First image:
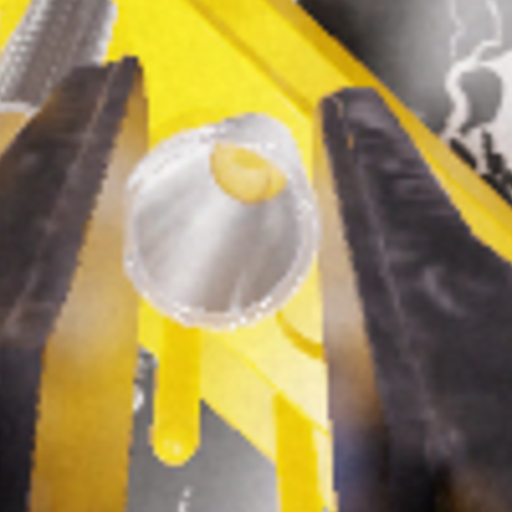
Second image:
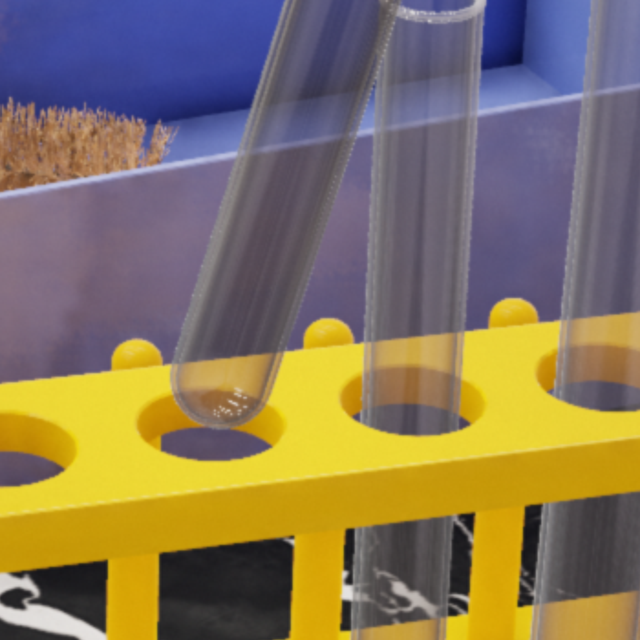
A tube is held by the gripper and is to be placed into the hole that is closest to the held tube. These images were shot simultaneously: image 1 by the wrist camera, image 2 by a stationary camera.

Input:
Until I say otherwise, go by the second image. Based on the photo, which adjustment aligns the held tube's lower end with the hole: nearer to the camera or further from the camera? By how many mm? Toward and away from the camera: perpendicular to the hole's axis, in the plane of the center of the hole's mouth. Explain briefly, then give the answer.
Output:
The second image: leading end at (208, 418), hole at (210, 423)
The first image: leading end at (252, 159), hole at (203, 173)
Let g be the gap along the axis, d the offset away from the second image's camera, and s the offset to the right in the second image
s ≈ -0.3 mm
In the second image it looks 0.7 mm out along the axis: 0.87 g + 0.49 d = 0.7
In the first image it looks 7.8 mm across the axis (right is positive): -0.84 d - 0.54 s = 7.8
Solving: g = 5.9 mm, d = -9.1 mm
Final answer: 9.1 mm further

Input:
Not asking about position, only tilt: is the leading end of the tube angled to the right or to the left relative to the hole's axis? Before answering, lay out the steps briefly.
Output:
Leading end at (208, 418)
50 mm back along its center line: (300, 133)
If it were straight, that would be at (217, 106)
The difference has a component of 82.9 px to the right
At about 7.16 px/mm, that's 82.9 / 7.16 = 11.6 mm
Its tail end leans asin(11.6 / 50) = 13° that way, so its leading end points to the left
Final answer: left
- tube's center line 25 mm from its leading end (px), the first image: (249, 165)
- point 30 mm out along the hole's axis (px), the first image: (200, 232)
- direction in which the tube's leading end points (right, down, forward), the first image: [0.00, 0.03, 1.00]
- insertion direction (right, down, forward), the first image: [-0.03, -0.22, 0.98]
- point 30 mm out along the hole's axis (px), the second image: (216, 243)
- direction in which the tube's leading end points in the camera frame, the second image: [-0.28, 0.82, 0.51]
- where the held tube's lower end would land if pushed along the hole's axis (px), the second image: (207, 452)
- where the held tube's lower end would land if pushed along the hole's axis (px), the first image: (252, 149)

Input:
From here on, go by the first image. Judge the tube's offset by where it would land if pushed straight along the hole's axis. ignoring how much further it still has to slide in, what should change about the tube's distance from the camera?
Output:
make it farther

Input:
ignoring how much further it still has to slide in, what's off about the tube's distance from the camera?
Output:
it's too close

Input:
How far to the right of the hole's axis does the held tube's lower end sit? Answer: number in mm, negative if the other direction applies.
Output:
8.0

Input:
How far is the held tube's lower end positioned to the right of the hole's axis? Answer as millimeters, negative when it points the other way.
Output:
8.0
